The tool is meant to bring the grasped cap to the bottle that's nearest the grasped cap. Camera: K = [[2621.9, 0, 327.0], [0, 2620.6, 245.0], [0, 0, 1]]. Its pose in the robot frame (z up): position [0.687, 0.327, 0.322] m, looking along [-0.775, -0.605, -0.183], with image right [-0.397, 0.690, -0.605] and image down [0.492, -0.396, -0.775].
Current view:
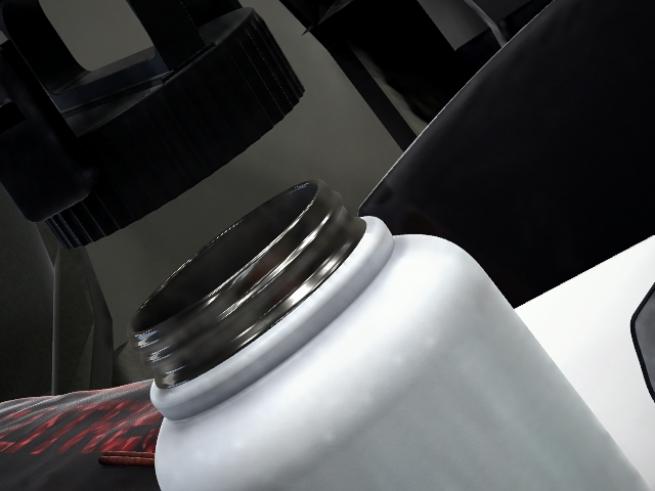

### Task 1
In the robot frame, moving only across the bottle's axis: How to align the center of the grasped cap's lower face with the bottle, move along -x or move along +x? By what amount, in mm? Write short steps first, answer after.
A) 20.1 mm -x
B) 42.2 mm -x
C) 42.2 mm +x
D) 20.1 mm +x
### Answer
Move right ≈ -5.4 mm, along [-0.64, 0.77, 0.00]
Move farther from the camera ≈ -21.6 mm, along [-0.77, -0.64, 0.00]
x: -5.4 × -0.64 + -21.6 × -0.77 = 20.1 mm
So: D

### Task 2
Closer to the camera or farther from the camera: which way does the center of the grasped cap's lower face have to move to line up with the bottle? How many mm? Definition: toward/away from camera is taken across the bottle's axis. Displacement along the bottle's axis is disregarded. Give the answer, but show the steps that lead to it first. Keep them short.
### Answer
Bottom at (184, 168), bottle at (223, 255)
Gap along the axis ≈ 18.7 mm
Pushed straight on, it lands at (232, 229)
Its miss has a component of 14.7 px farther from the camera
Scale that way ≈ 0.68 px/mm
Offset = 14.7 / 0.68 = 21.6 mm
So: 21.6 mm closer

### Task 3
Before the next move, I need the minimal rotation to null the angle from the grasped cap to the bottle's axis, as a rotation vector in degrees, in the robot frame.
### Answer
[4, 2, 0]

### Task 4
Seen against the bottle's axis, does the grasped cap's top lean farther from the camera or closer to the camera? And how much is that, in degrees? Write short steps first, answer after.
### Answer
If it were straight, the grasped cap would be seen about 83° from end-on
It's seen about 82° from end-on
Its top leans 83 - 82 = 1° closer to the camera, so its bottom points farther from the camera
So: 1° closer

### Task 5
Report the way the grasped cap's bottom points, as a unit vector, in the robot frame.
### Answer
[0.04, -0.07, -1.00]

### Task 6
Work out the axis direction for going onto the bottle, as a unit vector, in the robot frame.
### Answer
[0.00, 0.00, -1.00]

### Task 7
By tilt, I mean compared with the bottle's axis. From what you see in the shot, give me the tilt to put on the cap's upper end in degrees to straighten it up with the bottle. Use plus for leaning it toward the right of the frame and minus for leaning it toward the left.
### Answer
-4°

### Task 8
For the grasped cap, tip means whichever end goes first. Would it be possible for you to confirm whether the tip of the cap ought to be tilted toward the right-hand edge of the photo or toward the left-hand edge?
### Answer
It ought to be tilted toward the right-hand edge.
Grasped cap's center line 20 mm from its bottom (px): (137, 97)
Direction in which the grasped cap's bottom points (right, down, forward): [0.54, 0.82, 0.20]
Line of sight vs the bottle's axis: 81°
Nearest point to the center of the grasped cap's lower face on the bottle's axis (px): (173, 191)
